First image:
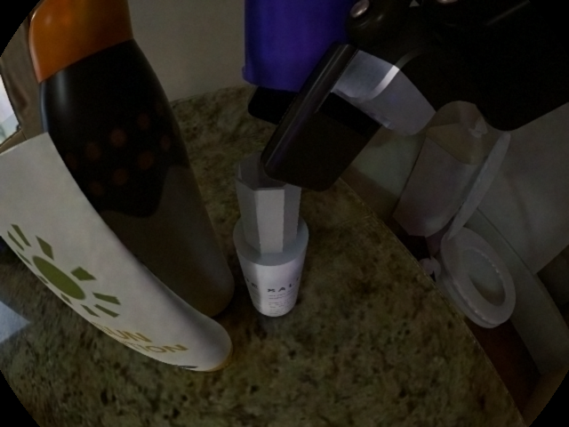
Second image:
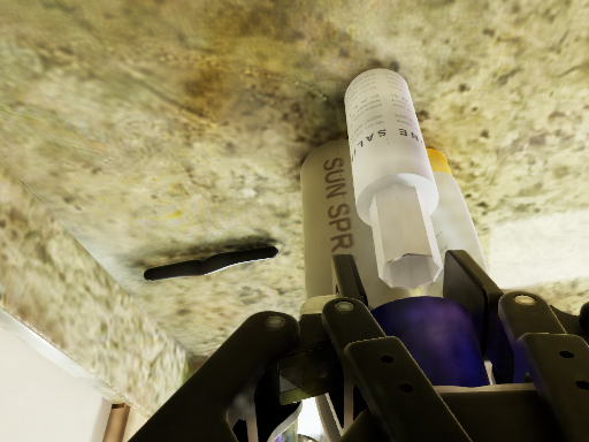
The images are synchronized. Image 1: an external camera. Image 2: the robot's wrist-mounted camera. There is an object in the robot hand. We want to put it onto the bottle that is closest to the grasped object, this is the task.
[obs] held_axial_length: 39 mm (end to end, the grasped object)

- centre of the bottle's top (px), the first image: (267, 167)
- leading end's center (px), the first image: (301, 75)
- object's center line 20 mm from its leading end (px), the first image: (306, 11)
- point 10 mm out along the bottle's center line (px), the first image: (267, 142)
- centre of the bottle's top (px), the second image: (410, 272)
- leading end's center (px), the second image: (413, 326)
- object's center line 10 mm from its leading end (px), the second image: (419, 355)
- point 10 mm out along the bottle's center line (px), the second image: (415, 294)
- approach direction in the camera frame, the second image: [0.01, -0.74, 0.67]
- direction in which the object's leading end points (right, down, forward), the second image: [-0.01, -0.73, 0.68]
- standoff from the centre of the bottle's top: 29.5 mm
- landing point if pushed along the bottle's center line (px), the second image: (399, 253)
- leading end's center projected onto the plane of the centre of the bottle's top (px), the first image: (296, 155)
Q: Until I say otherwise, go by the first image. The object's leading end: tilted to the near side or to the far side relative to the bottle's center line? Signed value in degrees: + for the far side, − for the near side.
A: 1
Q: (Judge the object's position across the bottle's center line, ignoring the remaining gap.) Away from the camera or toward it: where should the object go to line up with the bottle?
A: Toward it
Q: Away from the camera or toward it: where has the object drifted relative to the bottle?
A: Away from it
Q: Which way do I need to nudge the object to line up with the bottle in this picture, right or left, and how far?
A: Left, 10.0 mm
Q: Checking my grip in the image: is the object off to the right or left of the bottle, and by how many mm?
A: Right, 10.0 mm
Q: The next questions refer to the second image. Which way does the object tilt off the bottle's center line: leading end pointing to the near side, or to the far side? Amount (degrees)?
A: 0 degrees
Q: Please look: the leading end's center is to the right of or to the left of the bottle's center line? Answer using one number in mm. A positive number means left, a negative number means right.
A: 2.5
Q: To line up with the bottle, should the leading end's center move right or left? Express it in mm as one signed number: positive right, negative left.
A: 2.5
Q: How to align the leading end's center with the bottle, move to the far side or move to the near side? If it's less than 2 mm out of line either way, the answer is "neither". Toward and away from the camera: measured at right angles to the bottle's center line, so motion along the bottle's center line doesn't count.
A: far side
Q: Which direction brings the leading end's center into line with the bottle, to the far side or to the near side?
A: far side
